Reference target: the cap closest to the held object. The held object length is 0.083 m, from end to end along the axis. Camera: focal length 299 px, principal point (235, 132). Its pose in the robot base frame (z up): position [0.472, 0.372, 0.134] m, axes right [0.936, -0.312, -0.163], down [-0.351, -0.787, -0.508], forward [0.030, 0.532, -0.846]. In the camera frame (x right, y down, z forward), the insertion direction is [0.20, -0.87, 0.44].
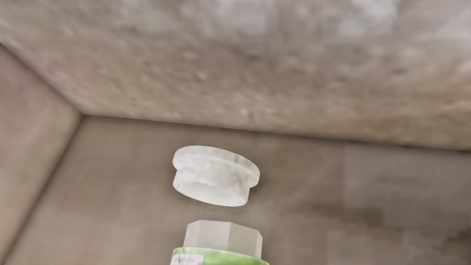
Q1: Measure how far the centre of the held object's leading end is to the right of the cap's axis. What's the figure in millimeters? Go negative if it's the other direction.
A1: 8

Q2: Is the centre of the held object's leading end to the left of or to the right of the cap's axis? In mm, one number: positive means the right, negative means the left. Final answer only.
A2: 8

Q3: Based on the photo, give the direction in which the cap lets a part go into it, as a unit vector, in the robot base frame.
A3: [0.51, 0.86, 0.04]

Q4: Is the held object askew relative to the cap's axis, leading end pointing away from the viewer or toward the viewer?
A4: away

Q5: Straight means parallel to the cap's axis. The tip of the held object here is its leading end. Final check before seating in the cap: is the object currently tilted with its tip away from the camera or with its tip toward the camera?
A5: It is tilted with its tip 4° away from the camera.

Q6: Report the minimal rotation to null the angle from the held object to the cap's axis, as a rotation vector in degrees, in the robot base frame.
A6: [3, -1, -4]

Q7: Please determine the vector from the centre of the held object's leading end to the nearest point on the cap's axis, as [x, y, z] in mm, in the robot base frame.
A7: [-9.7, 6.2, -10.8]

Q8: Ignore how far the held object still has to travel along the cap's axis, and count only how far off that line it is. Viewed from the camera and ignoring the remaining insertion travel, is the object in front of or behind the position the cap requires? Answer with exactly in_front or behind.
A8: in_front

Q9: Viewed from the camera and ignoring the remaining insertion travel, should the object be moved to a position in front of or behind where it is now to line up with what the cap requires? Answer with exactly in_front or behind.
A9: behind

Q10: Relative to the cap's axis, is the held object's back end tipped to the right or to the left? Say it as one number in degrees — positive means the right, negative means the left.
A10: 3

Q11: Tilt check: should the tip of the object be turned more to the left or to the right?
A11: right

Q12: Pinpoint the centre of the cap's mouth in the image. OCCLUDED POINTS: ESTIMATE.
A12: (209, 194)

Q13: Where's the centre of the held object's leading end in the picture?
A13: (225, 230)

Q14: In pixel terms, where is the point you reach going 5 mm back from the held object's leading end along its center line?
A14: (223, 247)

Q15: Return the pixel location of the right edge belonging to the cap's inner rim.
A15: (245, 202)

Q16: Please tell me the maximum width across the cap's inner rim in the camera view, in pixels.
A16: 72

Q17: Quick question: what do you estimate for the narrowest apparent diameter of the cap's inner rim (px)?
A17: 18

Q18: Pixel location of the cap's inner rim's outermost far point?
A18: (209, 202)

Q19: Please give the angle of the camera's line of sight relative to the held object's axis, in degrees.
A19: 78

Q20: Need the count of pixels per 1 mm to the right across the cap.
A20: 2.7

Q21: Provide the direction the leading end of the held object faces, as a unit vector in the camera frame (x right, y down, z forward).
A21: [0.14, -0.85, 0.50]

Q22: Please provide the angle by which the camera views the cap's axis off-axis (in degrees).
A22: 76

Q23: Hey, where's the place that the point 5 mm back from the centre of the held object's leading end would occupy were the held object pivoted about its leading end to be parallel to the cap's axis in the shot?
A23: (222, 247)

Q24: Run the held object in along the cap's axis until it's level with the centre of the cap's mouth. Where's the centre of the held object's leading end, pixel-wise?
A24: (234, 189)
